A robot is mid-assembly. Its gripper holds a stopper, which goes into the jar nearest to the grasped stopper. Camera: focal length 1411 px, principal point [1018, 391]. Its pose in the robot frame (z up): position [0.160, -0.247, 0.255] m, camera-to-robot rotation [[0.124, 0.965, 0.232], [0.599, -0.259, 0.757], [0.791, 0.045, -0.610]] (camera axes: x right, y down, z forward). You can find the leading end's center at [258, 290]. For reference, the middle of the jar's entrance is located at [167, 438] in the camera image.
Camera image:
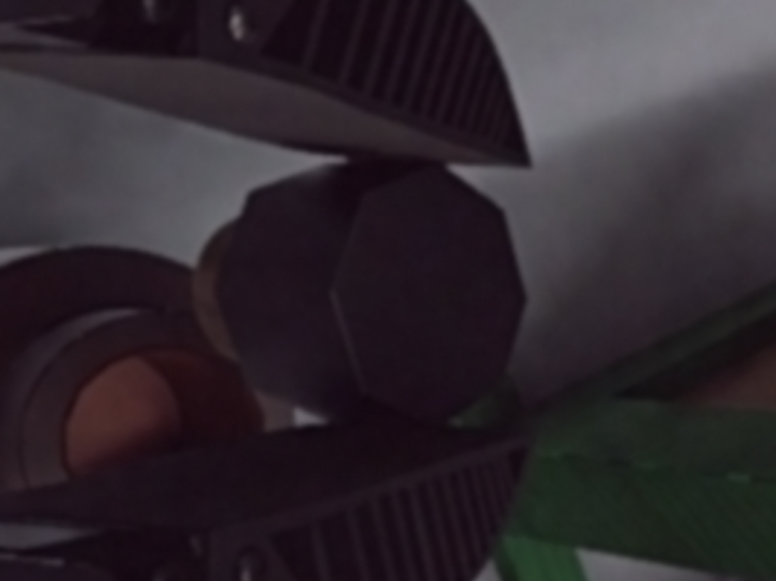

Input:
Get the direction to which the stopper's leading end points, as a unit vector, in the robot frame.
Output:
[-0.08, -0.29, -0.95]
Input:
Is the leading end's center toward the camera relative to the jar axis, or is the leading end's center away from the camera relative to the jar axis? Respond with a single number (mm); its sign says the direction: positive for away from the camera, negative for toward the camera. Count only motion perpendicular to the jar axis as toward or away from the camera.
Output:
2.3
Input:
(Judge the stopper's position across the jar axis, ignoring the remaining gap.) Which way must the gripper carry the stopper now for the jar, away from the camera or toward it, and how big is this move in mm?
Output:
Toward the camera, 2.3 mm.
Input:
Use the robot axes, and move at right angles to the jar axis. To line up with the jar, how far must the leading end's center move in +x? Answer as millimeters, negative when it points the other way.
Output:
18.3
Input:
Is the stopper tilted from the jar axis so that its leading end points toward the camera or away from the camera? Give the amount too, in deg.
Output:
17° toward
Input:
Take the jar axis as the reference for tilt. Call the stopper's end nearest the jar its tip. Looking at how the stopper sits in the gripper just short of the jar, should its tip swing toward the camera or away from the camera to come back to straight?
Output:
Its tip should swing 17° away from the camera.
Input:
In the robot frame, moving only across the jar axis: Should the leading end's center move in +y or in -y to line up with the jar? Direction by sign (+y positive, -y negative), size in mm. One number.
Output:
-8.7
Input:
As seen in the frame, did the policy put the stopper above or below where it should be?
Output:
Above
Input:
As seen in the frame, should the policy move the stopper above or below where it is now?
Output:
Below
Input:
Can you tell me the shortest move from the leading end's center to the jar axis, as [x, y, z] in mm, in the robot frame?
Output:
[18.3, -8.7, 0.0]
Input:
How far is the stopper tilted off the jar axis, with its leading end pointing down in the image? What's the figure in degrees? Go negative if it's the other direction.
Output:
1
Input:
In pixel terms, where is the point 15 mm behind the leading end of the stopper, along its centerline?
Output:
[349, 292]
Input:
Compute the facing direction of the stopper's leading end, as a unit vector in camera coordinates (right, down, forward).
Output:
[-0.94, -0.05, 0.35]
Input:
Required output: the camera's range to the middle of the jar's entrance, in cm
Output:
22.0 cm
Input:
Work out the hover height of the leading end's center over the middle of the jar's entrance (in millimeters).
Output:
17.1
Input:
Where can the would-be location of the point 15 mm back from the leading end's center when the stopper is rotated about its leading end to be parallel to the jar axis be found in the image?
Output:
[315, 290]
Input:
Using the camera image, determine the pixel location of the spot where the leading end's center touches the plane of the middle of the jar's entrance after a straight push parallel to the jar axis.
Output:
[199, 290]
